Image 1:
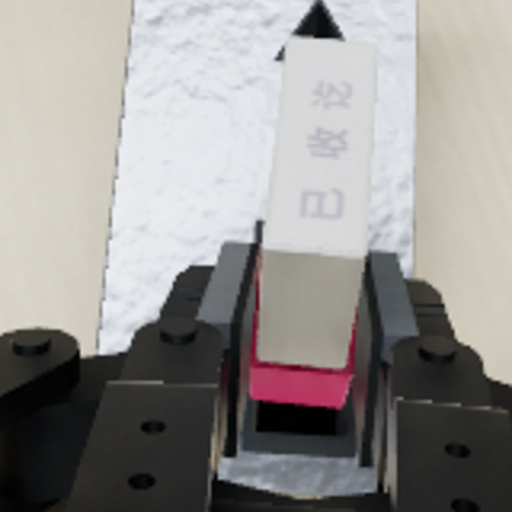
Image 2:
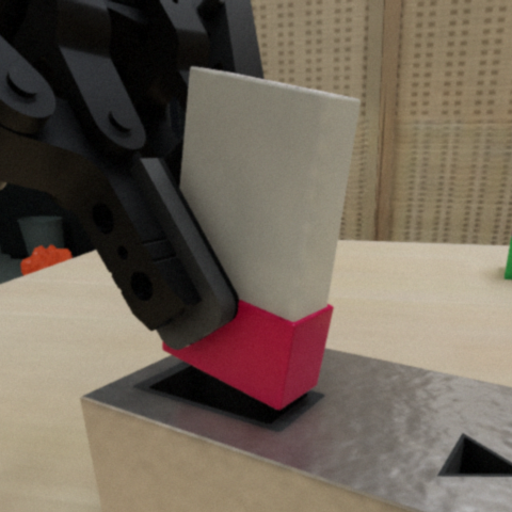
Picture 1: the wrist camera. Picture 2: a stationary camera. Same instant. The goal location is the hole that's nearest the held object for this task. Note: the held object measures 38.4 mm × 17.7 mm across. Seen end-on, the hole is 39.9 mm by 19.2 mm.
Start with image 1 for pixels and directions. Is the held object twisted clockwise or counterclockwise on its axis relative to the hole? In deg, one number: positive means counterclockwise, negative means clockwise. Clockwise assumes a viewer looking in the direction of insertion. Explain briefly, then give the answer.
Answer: Across its lower end, its midline runs from (260, 304) to (349, 313)
Matched to the hole, that would run from (260, 306) to (349, 311)
So it's rolled about 3° clockwise
Answer: -3
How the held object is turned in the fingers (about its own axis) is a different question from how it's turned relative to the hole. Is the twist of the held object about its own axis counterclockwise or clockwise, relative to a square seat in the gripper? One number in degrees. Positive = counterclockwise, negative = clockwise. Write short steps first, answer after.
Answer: Across its lower end, its midline runs from (260, 304) to (349, 313)
Square in the fingers, that would run from (260, 305) to (349, 311)
So it's rolled about 2° clockwise
Answer: -2
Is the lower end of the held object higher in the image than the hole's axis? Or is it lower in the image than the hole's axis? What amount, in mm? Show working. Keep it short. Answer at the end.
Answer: Lower end at (304, 308), hole at (303, 334)
Gap along the axis ≈ 7.7 mm
Pushed straight in, it lands at (303, 314)
Its miss has a component of 19.9 px up in the image
Scale that way ≈ 4.84 px/mm
Offset = 19.9 / 4.84 = 4.1 mm
Answer: higher, 4.1 mm
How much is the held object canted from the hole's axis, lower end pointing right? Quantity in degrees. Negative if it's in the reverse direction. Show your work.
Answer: Lower end at (304, 308)
50 mm back along its center line: (318, 191)
If it were straight, that would be at (314, 252)
The difference has a component of 4.7 px right
At about 6.87 px/mm, that's 4.7 / 6.87 = 0.7 mm
Its back end leans asin(0.7 / 50) = 1° that way, so its lower end points left
Answer: -1
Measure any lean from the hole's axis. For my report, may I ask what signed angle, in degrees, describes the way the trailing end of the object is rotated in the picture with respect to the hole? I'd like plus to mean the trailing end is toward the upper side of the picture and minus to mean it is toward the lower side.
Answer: +11°
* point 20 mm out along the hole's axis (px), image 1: (306, 320)
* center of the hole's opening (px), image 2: (227, 390)
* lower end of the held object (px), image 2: (238, 367)
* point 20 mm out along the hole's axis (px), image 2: (223, 319)
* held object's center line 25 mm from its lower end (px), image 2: (250, 275)
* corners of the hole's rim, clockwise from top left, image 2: (147, 387), (194, 364), (309, 393), (269, 424)
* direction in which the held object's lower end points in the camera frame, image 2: [-0.16, 0.85, 0.51]
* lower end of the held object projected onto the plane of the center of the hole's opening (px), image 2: (240, 393)
